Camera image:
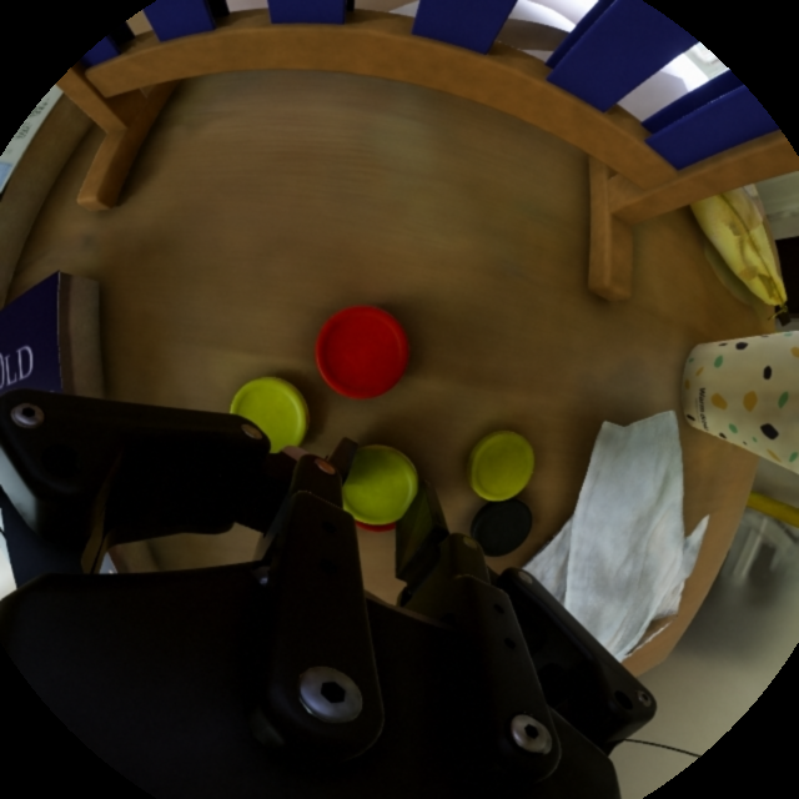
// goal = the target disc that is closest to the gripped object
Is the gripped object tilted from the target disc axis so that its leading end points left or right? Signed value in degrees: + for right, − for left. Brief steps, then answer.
Leading end at (377, 483)
10 mm back along its center line: (376, 493)
If it were straight, that would be at (379, 493)
The difference has a component of 3.1 px left
At about 2.78 px/mm, that's 3.1 / 2.78 = 1.1 mm
Its back end leans asin(1.1 / 10) = 6° that way, so its leading end points right
Answer: +6
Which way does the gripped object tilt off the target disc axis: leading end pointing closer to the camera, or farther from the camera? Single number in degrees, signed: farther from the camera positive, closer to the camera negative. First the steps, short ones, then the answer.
If it were straight, the gripped object would be seen about 23° from end-on
It's seen about 22° from end-on
Its back end leans 23 - 22 = 1° closer to the camera, so its leading end points farther from the camera
Answer: +1
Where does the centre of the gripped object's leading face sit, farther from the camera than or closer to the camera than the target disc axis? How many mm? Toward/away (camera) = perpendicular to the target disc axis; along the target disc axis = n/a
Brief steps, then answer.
Leading end at (377, 483), target disc at (381, 499)
Gap along the axis ≈ 2.5 mm
Pushed straight on, it lands at (376, 481)
Its miss has a component of 18.9 px closer to the camera
Scale that way ≈ 2.26 px/mm
Offset = 18.9 / 2.26 = 8.4 mm
Answer: 8.4 mm closer
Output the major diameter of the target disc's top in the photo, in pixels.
78
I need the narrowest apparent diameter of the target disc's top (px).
69
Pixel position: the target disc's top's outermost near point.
(372, 463)
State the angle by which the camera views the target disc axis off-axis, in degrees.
26
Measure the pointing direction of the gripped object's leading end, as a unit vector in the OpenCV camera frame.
[-0.04, -0.13, 0.99]
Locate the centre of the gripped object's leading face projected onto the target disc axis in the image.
(381, 502)
